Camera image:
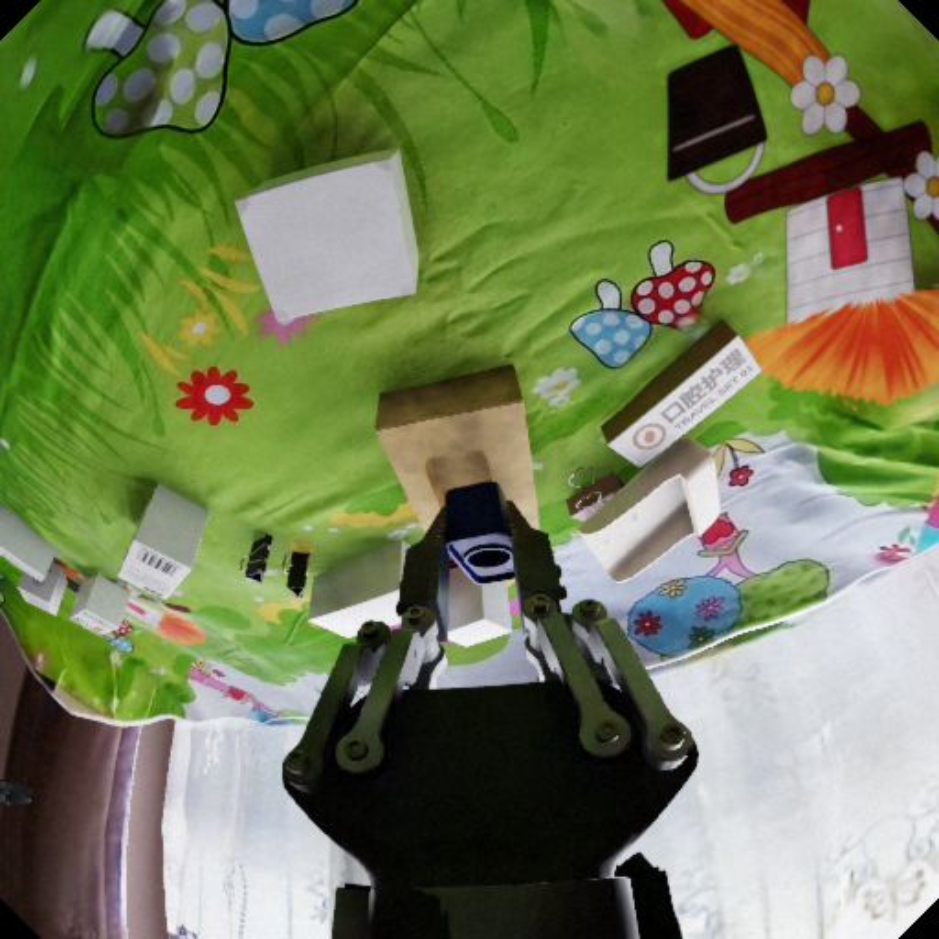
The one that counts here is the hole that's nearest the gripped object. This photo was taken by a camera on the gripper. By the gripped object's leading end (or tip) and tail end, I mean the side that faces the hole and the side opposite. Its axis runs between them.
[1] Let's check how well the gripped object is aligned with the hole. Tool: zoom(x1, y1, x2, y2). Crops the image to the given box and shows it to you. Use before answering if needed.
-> zoom(370, 430, 560, 620)
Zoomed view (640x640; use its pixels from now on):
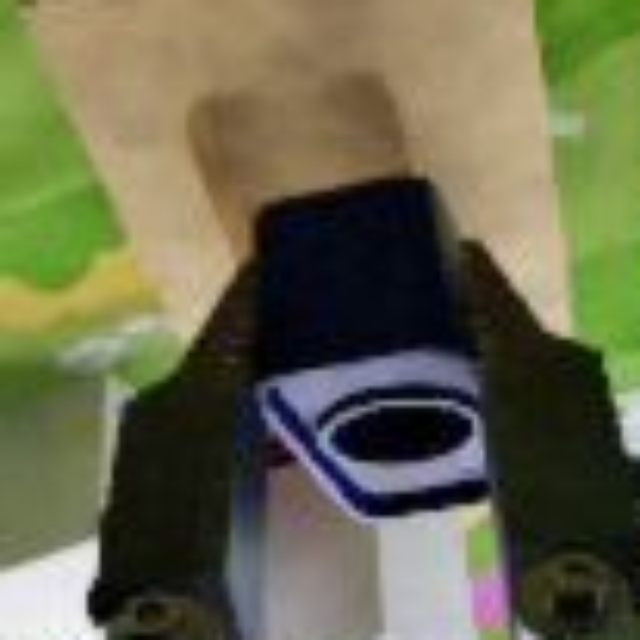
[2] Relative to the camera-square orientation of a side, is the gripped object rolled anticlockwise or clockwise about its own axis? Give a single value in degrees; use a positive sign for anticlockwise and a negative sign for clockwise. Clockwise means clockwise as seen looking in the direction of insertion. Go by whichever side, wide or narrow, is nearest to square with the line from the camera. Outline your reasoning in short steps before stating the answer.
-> Across its leading end, its midline runs from x=299, y=290 to x=474, y=254
Square to the camera, that would run from x=295, y=281 to x=476, y=264
So it's rolled about 13° anticlockwise
=> +13
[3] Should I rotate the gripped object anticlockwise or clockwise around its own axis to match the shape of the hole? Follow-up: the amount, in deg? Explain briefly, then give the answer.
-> Across its leading end, its midline runs from x=299, y=290 to x=474, y=254
Matched to the hole, that would run from x=297, y=286 to x=475, y=259
So it's rolled about 6° anticlockwise
=> Clockwise, 6 deg
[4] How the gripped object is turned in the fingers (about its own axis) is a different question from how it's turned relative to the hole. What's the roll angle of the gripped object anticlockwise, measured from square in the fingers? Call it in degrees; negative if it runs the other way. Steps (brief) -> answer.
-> Across its leading end, its midline runs from x=299, y=290 to x=474, y=254
Square in the fingers, that would run from x=296, y=282 to x=476, y=262
So it's rolled about 11° anticlockwise
=> +11
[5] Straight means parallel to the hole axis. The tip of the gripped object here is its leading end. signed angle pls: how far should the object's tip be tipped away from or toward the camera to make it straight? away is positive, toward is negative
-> +6°
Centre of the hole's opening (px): x=318, y=209
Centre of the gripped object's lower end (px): x=386, y=272
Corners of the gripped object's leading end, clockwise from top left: x=239, y=199, x=431, y=156, x=509, y=333, x=349, y=365
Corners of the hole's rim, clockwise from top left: x=170, y=103, x=386, y=63, x=443, y=297, x=263, y=328
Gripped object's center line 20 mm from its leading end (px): x=399, y=411
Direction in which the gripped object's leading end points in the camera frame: [-0.06, -0.80, 0.59]
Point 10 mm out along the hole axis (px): x=323, y=268
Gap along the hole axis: 11.8 mm
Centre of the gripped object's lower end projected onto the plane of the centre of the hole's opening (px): x=378, y=203
